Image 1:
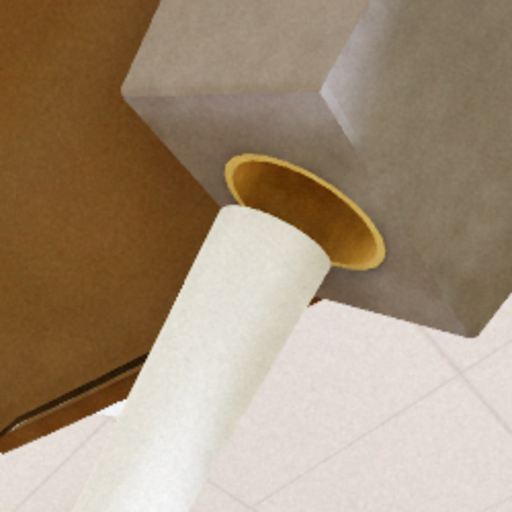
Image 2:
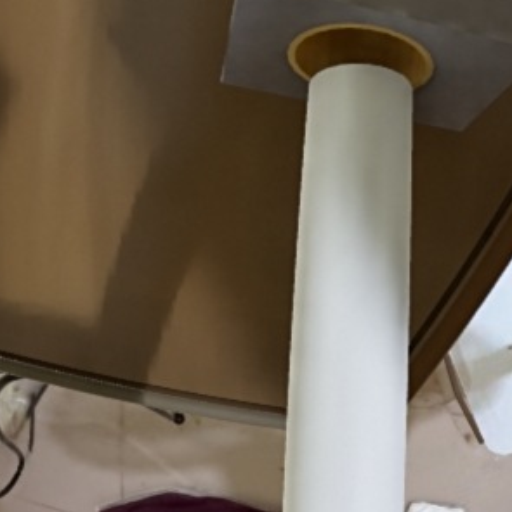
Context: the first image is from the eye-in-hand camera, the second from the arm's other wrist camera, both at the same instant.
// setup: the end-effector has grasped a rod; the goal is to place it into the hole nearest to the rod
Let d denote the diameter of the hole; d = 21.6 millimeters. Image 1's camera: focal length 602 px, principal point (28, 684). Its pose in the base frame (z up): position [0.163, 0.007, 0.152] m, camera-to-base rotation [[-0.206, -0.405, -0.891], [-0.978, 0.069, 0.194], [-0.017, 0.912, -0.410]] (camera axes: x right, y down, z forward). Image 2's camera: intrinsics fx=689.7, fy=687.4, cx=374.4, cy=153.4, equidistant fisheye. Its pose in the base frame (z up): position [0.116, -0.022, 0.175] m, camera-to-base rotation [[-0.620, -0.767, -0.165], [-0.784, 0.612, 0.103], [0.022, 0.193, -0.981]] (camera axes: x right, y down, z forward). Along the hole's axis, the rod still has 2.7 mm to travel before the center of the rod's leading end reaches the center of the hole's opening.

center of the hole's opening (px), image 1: (302, 216)
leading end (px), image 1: (274, 240)
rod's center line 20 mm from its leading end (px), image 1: (196, 385)
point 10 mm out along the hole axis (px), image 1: (254, 295)
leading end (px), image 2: (360, 89)
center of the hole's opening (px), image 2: (360, 63)
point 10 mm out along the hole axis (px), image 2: (353, 118)
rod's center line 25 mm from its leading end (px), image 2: (354, 233)
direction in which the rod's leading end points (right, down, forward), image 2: [0.03, -0.93, 0.38]
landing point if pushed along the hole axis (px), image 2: (362, 75)
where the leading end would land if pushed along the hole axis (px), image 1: (286, 219)
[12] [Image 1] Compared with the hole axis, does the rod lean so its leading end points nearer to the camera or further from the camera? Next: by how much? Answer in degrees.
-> 1 deg nearer
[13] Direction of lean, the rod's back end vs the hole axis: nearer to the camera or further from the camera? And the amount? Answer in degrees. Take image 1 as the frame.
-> 1 deg further
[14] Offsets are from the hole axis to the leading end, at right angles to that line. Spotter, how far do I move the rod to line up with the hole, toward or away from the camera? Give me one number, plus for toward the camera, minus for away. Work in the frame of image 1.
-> +3.8 mm
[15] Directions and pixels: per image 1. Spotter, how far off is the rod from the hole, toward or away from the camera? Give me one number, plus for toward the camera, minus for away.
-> -3.8 mm
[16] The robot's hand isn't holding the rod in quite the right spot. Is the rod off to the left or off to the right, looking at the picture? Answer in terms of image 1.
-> It's off to the left.
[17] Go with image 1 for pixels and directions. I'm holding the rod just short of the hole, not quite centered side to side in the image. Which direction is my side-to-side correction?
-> Rightward.
